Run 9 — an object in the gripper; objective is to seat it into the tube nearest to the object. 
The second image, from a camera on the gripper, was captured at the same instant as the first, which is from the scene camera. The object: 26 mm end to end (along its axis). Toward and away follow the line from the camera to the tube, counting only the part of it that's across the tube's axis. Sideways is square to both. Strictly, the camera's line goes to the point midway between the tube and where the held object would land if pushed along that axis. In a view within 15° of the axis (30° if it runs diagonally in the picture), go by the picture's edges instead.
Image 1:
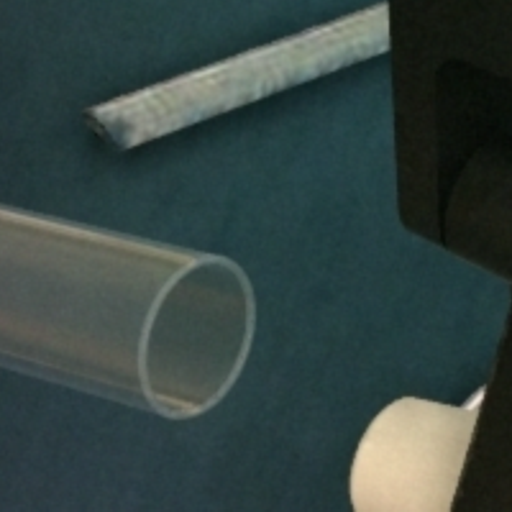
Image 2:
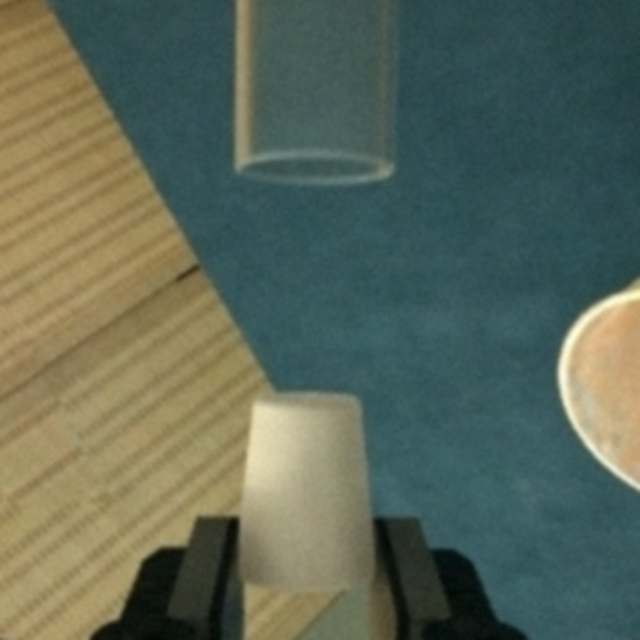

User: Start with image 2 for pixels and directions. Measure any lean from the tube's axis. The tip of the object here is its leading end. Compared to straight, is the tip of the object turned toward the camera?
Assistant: Yes

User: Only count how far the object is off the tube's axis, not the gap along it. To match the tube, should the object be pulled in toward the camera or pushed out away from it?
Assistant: Pulled in

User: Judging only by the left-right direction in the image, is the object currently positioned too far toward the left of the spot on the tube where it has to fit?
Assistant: Yes

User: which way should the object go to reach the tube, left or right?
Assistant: right
